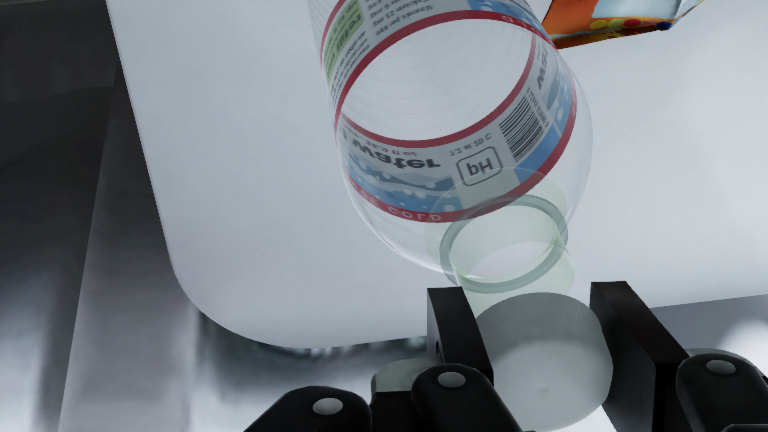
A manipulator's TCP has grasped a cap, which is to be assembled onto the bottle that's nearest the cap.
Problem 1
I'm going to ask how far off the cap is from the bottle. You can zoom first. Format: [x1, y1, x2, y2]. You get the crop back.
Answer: [350, 112, 670, 432]
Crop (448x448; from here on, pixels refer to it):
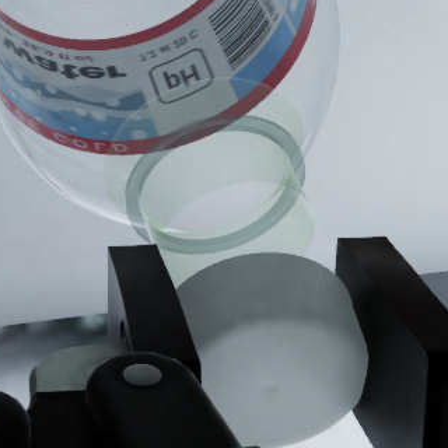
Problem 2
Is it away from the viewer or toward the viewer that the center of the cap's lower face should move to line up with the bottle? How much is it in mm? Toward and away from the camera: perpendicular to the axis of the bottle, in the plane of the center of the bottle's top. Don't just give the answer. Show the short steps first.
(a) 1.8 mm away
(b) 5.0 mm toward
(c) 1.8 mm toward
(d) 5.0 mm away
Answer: Leading end at [253, 326], bottle at [216, 191]
Gap along the axis ≈ 25.1 mm
Pushed straight on, it lands at [207, 203]
Its miss has a component of 8.2 px away from the viewer
Scale that way ≈ 4.47 px/mm
Offset = 8.2 / 4.47 = 1.8 mm
So: c
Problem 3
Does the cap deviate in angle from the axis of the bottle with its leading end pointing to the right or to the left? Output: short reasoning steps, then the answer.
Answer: Leading end at [253, 326]
10 mm back along its center line: [268, 380]
If it were straight, that would be at [275, 384]
The difference has a component of 5.0 px to the left
At about 7.59 px/mm, that's 5.0 / 7.59 = 0.7 mm
Its back end leans asin(0.7 / 10) = 4° that way, so its leading end points to the right
So: Right
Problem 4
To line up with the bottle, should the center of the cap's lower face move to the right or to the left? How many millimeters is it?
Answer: Right, 1.9 mm
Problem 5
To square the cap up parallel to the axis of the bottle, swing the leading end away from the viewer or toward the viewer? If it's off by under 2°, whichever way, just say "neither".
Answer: Toward
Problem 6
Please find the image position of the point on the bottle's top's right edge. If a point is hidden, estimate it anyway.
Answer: [305, 159]
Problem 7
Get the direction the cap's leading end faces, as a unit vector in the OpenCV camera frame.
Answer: [-0.05, -0.59, 0.81]
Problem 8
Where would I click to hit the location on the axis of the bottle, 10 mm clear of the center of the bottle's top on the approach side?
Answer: [234, 237]
